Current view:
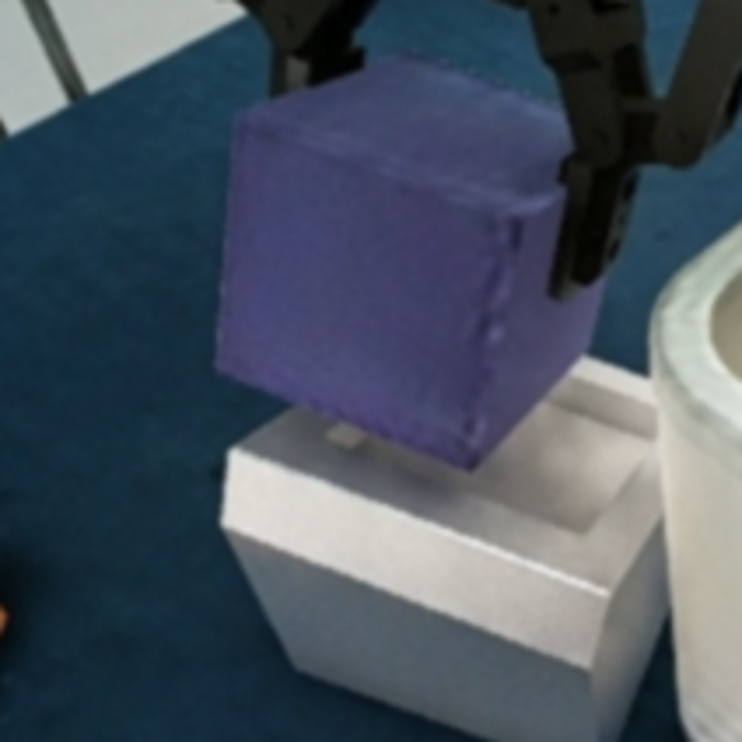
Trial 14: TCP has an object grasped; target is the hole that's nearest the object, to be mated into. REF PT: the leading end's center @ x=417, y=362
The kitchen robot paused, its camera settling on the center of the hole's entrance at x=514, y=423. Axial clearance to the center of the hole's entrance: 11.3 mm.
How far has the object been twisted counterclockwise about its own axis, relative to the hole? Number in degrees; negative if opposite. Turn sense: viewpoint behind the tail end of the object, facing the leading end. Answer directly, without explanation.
-0.7

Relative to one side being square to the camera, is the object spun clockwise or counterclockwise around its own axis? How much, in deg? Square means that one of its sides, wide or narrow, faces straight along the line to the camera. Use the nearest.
Clockwise, 25.2°

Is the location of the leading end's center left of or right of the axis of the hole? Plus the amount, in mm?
Left, 28.3 mm

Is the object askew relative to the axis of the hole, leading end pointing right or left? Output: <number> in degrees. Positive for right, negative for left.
+0.4

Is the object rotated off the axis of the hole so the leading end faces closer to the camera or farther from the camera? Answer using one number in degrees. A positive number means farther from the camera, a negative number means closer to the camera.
+4.1

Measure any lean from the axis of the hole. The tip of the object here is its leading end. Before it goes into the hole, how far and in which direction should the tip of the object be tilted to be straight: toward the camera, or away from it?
4.1° toward the camera
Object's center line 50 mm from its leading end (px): x=444, y=196
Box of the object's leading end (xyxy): [212, 268, 588, 479]
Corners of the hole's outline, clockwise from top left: x=321, y=436, x=459, y=333, x=674, y=412, x=584, y=537
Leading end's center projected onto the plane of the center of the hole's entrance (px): x=411, y=398
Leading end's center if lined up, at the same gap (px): x=522, y=388
